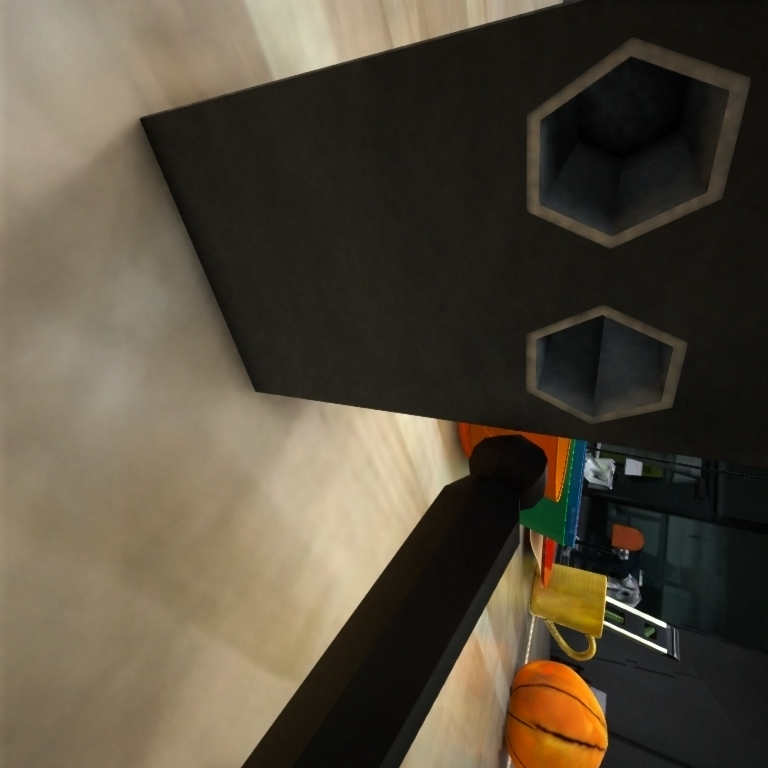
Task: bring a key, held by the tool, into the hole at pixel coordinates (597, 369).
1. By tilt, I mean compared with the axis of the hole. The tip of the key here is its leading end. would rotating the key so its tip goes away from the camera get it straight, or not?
yes
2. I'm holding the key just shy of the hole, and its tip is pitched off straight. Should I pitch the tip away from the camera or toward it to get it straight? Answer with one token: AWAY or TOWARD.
AWAY
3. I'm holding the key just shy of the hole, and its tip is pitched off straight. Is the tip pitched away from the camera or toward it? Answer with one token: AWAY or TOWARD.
TOWARD
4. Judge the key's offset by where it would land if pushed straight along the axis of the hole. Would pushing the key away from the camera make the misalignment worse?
Yes
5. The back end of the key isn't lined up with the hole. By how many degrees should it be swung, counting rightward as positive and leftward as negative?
+12°
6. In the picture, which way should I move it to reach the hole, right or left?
right
